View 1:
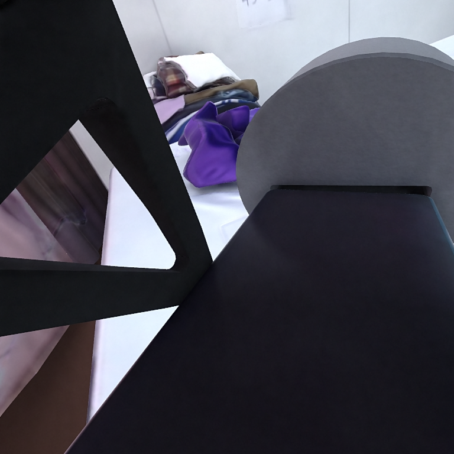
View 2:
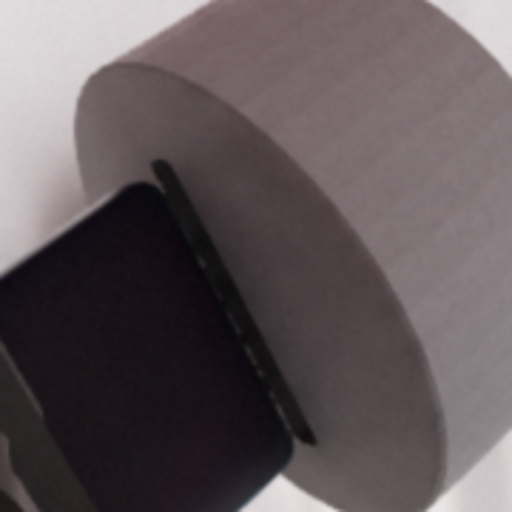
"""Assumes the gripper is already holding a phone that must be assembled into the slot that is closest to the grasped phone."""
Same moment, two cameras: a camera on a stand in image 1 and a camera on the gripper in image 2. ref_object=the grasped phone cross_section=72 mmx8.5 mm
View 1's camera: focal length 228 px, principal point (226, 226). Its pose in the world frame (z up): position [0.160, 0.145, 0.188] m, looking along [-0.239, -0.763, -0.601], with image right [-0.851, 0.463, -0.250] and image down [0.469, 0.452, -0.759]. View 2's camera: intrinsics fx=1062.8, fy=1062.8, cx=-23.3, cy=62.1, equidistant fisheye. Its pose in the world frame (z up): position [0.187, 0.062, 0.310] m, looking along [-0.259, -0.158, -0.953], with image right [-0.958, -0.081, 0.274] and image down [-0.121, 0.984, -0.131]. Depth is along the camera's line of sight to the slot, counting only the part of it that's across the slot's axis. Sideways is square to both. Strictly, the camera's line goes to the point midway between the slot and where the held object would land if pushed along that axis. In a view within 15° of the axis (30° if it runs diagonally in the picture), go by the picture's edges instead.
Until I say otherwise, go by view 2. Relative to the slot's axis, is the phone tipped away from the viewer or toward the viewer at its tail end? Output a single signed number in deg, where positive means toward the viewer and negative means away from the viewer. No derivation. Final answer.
8

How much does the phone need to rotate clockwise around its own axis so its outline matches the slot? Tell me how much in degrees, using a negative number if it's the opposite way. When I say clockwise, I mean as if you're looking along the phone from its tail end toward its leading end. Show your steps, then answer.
Across its leading end, its midline runs from (149, 180) to (289, 445)
Matched to the slot, that would run from (146, 180) to (291, 446)
So it's rolled about 1° clockwise
So: -1
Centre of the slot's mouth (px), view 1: (338, 193)
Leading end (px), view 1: (337, 197)
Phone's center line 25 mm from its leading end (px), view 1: (332, 223)
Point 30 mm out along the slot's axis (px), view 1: (330, 231)
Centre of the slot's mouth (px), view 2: (237, 309)
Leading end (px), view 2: (223, 319)
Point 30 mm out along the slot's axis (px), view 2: (124, 391)
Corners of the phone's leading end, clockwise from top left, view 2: (138, 181), (160, 178), (301, 447), (277, 443)
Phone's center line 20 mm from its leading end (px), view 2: (155, 376)
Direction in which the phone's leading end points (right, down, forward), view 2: [0.77, -0.46, 0.44]
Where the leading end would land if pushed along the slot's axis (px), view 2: (237, 309)
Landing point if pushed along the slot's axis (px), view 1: (338, 193)
